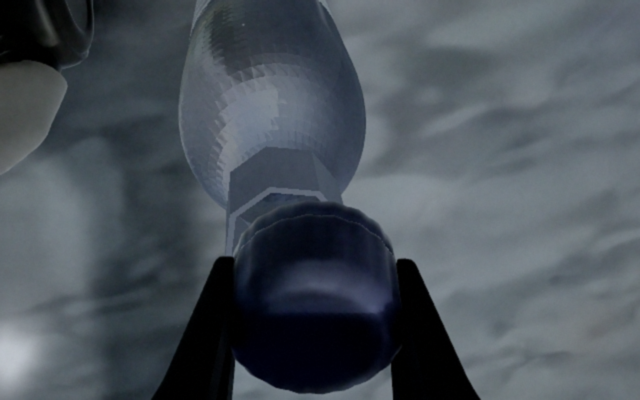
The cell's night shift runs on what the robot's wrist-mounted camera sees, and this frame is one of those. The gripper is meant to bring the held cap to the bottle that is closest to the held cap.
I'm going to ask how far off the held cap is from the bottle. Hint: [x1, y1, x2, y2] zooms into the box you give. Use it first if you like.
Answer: [180, 100, 480, 400]
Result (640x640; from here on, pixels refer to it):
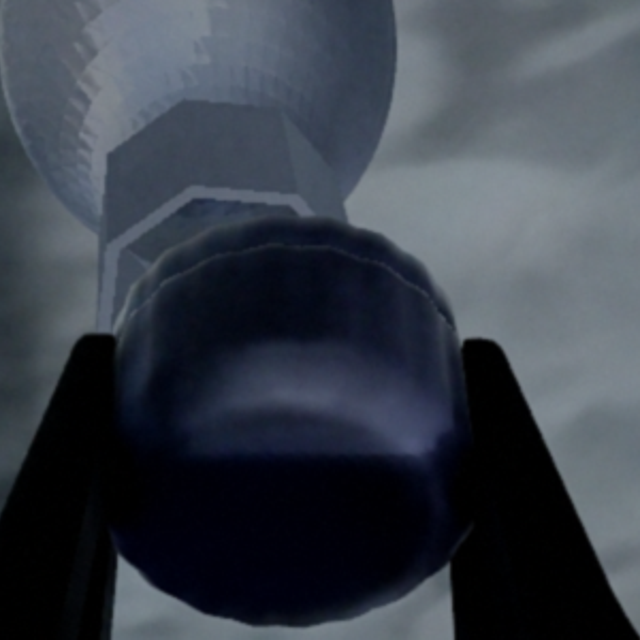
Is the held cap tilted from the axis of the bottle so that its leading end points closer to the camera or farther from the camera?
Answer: Closer
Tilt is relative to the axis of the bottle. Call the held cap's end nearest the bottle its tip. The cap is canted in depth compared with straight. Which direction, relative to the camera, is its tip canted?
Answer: Toward the camera
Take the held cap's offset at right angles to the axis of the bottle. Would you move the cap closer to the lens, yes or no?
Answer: No
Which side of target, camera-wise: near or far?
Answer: Near.
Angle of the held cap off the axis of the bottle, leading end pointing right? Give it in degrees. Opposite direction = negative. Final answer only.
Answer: 5
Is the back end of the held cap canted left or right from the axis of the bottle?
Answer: Left
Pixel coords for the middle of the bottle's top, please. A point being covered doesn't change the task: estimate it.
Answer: (227, 299)
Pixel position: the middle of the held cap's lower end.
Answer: (286, 340)
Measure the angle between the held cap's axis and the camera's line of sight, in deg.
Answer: 40°
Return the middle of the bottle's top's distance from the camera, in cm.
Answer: 16.2 cm
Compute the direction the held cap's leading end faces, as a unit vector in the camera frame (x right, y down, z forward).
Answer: [-0.02, -0.58, 0.81]
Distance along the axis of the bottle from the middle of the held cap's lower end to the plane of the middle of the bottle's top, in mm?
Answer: 13 mm
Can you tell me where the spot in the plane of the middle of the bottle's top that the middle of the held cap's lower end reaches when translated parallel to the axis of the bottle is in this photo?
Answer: (274, 274)
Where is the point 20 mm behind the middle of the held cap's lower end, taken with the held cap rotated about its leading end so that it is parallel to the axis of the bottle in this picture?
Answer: (307, 469)
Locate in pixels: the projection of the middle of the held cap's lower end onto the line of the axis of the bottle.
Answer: (235, 367)
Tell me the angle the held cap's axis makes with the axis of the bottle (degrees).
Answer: 7°
